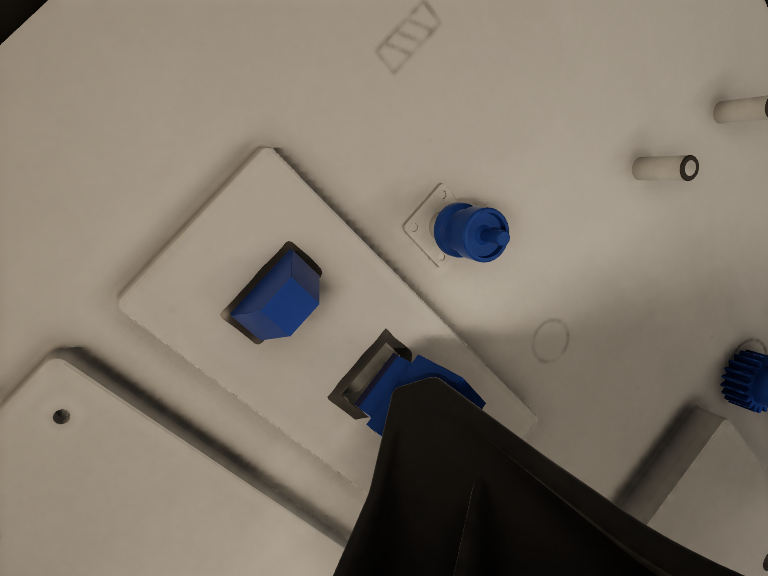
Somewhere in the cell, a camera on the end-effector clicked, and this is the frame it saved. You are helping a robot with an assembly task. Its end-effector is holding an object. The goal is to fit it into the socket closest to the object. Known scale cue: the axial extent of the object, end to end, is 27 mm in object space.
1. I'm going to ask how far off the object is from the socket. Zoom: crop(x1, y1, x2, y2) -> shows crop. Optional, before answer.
crop(310, 320, 440, 450)
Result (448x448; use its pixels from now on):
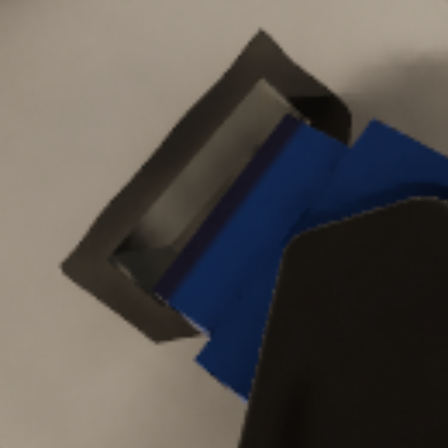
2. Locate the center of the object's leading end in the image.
(248, 227)
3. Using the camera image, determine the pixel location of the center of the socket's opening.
(227, 204)
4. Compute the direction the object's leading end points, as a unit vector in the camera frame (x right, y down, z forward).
[-0.57, -0.22, 0.79]
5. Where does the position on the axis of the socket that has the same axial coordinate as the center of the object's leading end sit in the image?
(250, 224)
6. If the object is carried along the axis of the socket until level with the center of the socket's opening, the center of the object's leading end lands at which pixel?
(225, 206)
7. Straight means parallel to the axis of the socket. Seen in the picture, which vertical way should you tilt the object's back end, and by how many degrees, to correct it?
Up, 4°
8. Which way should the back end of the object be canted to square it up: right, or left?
It should be canted left.
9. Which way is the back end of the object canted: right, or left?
It's canted right.
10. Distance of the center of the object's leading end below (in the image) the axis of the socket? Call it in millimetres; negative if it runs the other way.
0
